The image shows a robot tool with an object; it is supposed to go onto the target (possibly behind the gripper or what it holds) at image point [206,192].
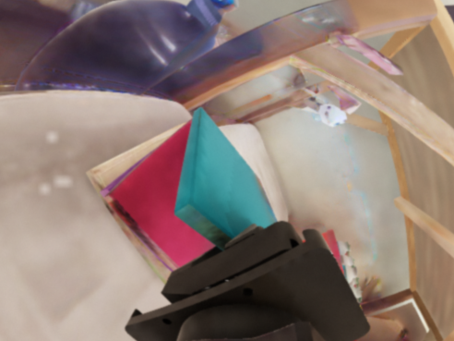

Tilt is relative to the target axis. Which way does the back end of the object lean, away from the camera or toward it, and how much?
Away from the camera, 6 degrees.
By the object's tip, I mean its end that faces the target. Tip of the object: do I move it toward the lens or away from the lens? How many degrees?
Away from the lens, 6°
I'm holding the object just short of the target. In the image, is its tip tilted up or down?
Down
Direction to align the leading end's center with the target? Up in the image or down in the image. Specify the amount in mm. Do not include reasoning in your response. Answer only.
Up, 9.1 mm
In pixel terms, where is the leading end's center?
[235, 191]
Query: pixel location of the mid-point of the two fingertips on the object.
[249, 235]
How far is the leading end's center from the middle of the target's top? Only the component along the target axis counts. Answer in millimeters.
33.0 mm
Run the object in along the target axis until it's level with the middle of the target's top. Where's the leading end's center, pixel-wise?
[209, 199]
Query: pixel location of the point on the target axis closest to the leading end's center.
[232, 183]
